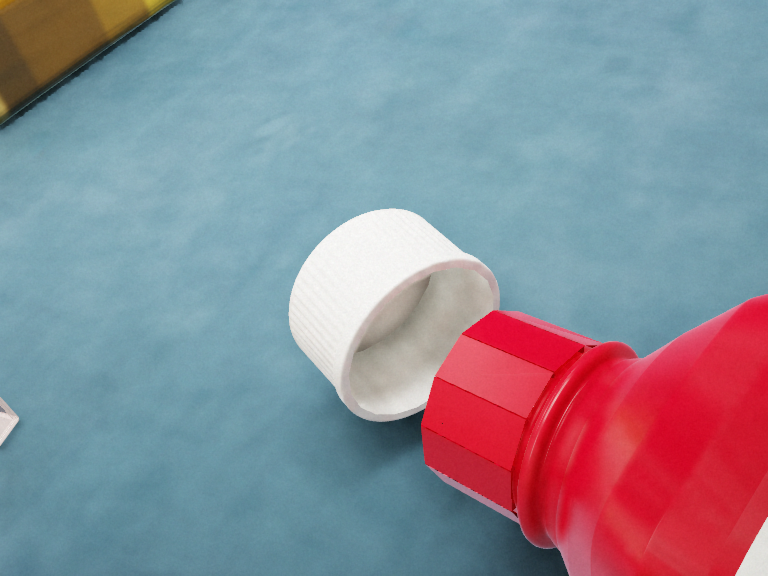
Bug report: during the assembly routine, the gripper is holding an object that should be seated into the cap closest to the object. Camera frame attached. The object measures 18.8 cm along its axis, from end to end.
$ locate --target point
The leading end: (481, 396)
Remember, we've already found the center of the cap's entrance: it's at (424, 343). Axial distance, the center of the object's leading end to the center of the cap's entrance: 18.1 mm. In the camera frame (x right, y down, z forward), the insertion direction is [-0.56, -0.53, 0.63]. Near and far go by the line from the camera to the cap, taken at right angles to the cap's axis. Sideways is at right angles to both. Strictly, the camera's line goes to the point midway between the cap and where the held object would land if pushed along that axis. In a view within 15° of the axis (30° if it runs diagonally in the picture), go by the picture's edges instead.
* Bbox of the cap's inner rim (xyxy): [349, 267, 493, 414]
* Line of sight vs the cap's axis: 55°
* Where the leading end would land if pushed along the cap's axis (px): (422, 339)
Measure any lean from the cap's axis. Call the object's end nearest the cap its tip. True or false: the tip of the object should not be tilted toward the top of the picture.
False
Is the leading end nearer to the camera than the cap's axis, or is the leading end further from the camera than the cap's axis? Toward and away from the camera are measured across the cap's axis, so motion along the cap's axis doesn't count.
Nearer
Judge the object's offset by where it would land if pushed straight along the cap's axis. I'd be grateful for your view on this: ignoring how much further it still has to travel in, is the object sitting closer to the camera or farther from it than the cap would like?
closer
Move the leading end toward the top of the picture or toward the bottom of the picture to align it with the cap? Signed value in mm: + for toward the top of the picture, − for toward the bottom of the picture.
0
